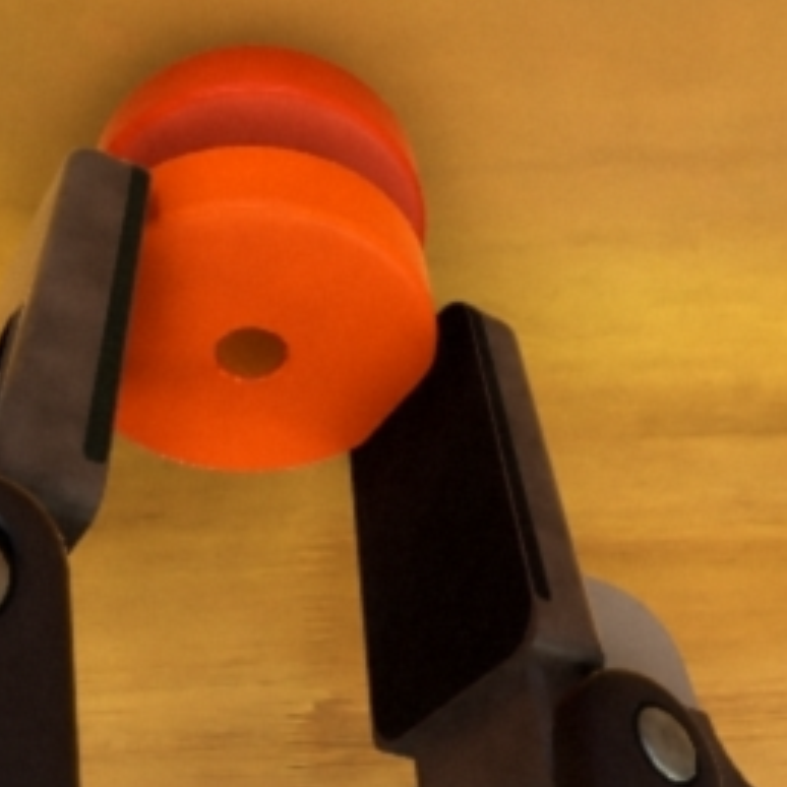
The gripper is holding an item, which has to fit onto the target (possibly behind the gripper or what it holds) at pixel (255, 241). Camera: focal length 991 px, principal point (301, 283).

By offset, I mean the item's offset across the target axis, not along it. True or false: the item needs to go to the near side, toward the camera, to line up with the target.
True
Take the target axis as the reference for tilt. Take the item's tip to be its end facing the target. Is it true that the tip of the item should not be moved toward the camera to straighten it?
Yes
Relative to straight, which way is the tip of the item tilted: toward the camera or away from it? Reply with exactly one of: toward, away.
toward
